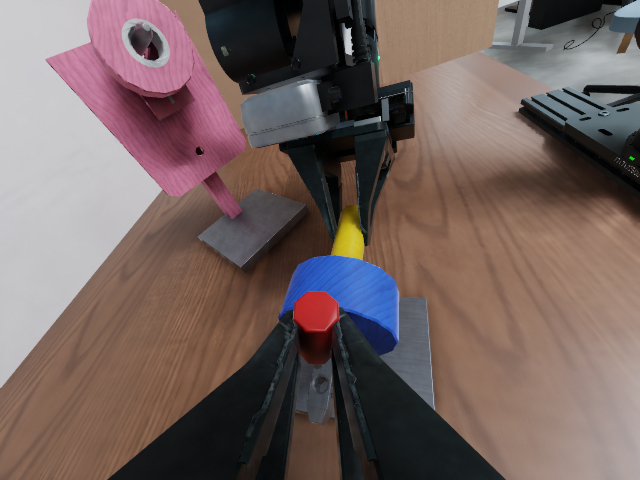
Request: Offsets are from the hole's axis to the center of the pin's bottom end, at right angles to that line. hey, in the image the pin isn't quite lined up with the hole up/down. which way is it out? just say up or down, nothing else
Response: up

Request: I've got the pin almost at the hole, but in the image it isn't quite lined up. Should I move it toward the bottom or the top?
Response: bottom

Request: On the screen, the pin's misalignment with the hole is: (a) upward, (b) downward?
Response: (a) upward

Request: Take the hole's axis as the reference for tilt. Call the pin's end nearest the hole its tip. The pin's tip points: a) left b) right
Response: a

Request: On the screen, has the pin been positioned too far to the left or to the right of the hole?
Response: It has been positioned too far to the right.

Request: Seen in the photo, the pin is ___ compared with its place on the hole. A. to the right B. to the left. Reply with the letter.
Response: A

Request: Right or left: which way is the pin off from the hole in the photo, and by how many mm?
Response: Right, 1.7 mm
